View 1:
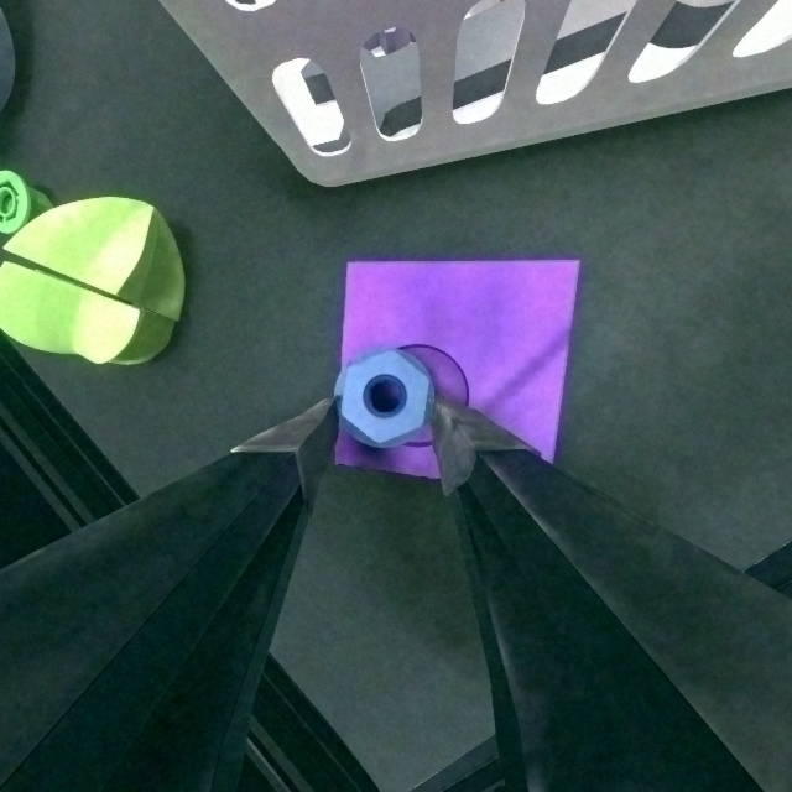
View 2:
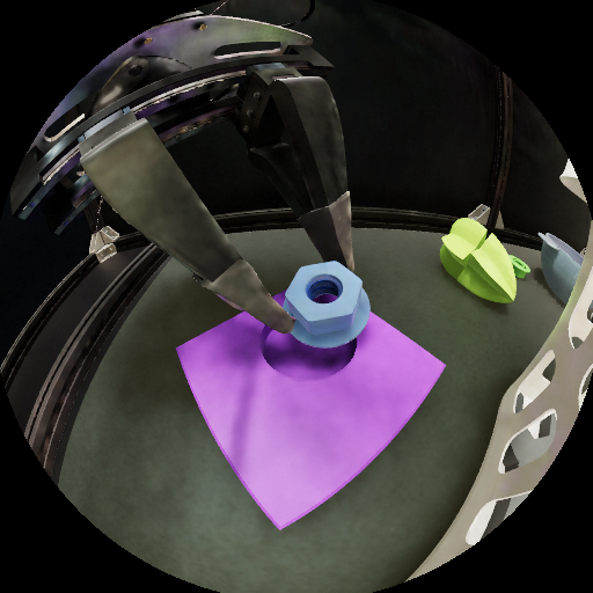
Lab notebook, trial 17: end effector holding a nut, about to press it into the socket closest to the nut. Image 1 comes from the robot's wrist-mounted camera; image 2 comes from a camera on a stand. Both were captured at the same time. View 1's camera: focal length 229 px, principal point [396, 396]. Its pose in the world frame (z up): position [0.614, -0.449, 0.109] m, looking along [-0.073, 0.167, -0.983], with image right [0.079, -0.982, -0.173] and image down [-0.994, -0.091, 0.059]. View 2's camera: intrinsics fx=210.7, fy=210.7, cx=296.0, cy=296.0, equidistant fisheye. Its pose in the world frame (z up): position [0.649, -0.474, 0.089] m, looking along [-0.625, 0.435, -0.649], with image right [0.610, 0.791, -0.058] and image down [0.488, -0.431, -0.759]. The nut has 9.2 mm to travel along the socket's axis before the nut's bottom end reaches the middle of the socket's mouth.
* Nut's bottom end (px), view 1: [384, 397]
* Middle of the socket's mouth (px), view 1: [415, 396]
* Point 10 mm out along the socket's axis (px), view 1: [412, 398]
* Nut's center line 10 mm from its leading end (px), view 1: [385, 396]
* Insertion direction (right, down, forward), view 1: [0.17, -0.06, 0.98]
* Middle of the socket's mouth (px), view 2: [308, 336]
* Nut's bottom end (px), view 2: [326, 307]
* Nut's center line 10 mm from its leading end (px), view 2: [324, 292]
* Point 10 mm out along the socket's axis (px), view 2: [308, 319]
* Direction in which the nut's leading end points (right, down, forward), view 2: [0.17, 0.59, 0.79]
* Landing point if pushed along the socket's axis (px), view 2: [325, 323]
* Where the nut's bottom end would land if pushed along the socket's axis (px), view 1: [390, 395]
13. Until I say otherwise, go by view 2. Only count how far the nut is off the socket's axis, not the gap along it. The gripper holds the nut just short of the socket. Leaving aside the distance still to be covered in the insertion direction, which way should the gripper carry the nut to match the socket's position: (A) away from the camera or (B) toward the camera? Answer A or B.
B
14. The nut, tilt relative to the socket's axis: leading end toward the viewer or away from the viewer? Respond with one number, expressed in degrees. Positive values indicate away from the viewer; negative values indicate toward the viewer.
13.2
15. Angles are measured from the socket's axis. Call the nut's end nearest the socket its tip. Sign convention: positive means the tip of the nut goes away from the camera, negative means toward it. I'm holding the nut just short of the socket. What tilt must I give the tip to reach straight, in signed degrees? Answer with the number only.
-13.2
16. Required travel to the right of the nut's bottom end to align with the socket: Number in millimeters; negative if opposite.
-6.7
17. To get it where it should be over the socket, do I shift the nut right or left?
left
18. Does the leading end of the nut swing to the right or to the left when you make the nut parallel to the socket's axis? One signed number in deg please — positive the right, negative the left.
-5.5
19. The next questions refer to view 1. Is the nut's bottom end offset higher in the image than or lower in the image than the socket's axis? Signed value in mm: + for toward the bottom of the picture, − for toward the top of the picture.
-0.2
